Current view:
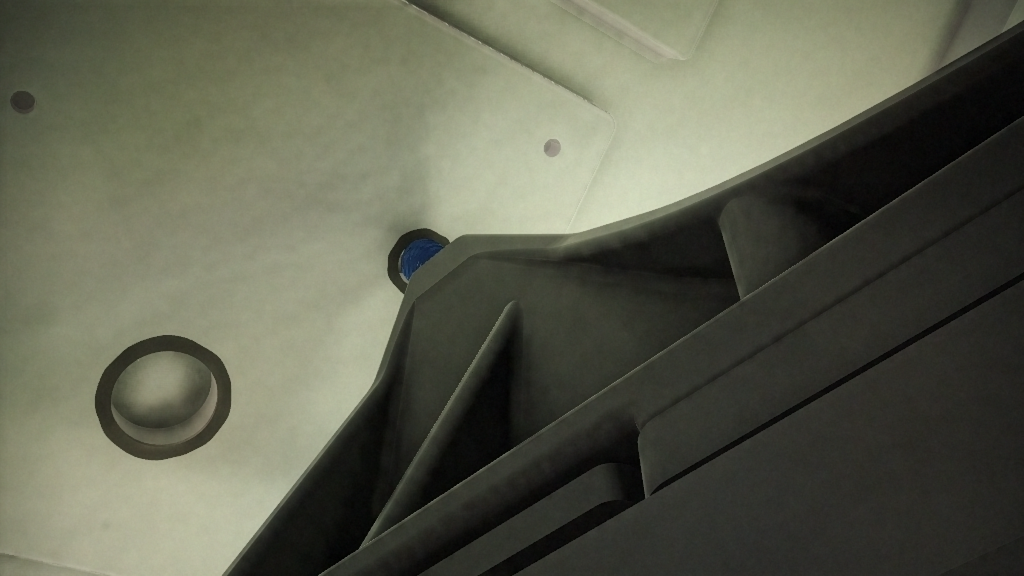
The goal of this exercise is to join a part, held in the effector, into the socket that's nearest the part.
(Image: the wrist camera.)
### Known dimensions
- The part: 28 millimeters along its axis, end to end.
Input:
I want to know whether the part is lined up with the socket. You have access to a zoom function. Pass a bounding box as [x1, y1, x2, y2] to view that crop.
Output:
[350, 200, 460, 310]
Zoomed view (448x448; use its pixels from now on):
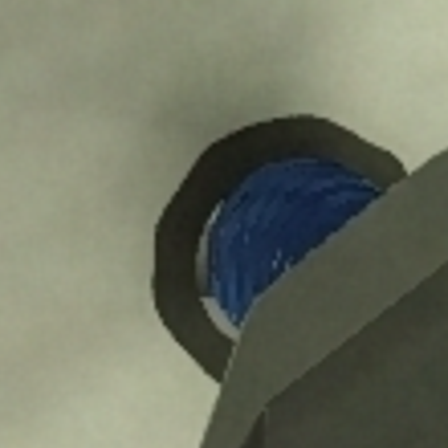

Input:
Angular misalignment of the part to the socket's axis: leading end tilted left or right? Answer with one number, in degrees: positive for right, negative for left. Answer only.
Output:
1

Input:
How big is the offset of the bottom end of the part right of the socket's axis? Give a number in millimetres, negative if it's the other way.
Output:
-1.7

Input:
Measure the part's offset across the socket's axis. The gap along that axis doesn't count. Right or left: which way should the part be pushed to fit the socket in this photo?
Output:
It should be pushed to the right.

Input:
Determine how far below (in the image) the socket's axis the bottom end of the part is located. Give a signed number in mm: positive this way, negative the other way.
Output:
-2.1

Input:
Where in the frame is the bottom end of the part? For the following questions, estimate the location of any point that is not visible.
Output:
(294, 248)

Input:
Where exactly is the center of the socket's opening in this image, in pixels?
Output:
(292, 260)

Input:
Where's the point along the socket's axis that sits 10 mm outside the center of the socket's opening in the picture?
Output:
(369, 321)

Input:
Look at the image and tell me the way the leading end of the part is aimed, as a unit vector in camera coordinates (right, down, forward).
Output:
[-0.39, -0.27, 0.88]

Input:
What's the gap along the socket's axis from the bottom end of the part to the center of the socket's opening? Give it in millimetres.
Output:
5.2 mm

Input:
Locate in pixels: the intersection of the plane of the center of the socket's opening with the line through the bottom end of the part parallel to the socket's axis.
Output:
(255, 217)

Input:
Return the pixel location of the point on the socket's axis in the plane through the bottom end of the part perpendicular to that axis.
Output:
(332, 291)
